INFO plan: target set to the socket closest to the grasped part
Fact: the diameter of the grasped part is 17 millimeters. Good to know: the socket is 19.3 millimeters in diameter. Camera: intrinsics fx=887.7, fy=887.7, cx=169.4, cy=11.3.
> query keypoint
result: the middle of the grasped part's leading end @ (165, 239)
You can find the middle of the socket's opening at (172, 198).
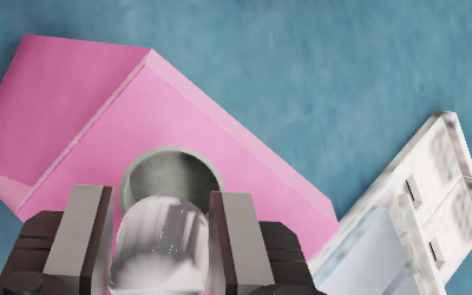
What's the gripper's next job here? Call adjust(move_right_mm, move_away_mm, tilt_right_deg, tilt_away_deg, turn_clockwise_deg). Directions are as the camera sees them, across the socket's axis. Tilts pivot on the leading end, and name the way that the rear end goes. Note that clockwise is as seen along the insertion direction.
adjust(-0.2, -1.6, 1, -4, 0)

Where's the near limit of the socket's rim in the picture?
(180, 151)

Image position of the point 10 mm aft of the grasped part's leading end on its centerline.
(160, 265)

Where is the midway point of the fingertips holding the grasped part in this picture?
(158, 258)

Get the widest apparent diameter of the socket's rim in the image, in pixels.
98

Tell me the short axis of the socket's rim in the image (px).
93

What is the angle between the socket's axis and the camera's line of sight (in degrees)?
20

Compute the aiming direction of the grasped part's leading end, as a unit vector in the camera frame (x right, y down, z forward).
[0.09, -0.20, 0.98]

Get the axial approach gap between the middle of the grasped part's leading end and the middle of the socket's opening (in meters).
0.0173

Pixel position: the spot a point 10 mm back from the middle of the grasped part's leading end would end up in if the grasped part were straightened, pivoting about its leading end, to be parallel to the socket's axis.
(161, 262)

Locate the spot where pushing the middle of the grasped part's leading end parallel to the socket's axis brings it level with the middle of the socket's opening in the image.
(171, 205)
